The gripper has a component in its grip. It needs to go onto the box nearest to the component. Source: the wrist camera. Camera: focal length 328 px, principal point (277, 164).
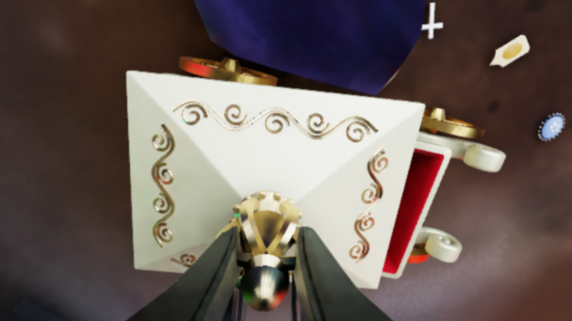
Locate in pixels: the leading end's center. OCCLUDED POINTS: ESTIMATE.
(267, 190)
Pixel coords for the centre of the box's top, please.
(329, 200)
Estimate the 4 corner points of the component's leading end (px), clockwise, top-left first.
(130, 70), (421, 102), (374, 283), (137, 264)
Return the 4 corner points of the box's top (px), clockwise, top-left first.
(245, 101), (455, 150), (398, 281), (216, 244)
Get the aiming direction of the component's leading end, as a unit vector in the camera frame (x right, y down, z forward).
[-0.01, -0.34, 0.94]
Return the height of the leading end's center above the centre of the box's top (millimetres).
20.0 mm
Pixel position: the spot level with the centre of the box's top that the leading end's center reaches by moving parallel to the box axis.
(269, 171)
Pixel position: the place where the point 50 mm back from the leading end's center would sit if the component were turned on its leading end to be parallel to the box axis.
(261, 277)
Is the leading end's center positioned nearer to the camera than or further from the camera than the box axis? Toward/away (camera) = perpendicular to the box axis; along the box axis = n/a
Nearer
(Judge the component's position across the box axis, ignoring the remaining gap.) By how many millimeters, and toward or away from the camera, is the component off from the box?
17.8 mm toward the camera.
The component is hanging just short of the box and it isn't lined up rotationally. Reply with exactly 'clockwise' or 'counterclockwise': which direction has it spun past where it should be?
counterclockwise
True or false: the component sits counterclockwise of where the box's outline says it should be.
True.
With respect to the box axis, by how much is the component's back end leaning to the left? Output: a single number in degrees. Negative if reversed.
-1
